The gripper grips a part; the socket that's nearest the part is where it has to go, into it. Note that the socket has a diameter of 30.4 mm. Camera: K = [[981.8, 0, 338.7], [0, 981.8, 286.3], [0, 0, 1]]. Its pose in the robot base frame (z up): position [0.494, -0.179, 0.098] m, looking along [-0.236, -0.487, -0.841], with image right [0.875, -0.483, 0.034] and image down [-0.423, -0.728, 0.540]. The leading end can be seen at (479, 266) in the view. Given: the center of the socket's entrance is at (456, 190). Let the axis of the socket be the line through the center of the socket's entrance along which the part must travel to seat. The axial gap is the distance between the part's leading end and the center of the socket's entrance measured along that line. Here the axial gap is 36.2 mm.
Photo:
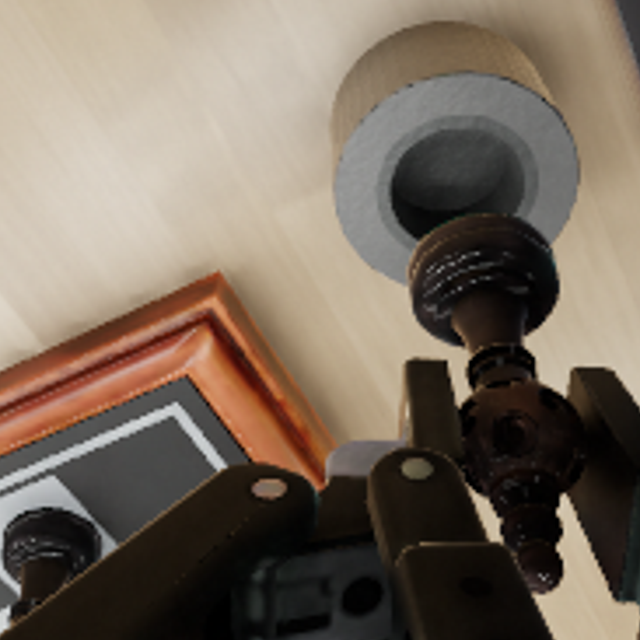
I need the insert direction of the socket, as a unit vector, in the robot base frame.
[0.00, 0.00, -1.00]
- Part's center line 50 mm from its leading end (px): (521, 478)
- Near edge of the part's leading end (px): (462, 212)
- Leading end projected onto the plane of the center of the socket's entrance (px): (454, 182)
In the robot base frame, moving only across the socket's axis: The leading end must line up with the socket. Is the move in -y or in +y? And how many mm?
-y, 2.1 mm
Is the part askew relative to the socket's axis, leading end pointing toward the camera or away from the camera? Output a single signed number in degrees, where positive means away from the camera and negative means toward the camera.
-9
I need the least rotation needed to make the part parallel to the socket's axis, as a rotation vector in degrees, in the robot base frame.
[-8, 5, 0]
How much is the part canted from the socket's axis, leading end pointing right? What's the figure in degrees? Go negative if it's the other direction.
3
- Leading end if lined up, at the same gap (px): (482, 275)
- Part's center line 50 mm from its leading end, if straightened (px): (530, 441)
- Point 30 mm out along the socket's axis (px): (477, 259)
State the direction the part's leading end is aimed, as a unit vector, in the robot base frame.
[0.09, 0.14, -0.99]
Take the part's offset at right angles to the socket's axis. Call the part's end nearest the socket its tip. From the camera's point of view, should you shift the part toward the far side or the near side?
The far side
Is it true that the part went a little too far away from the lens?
No
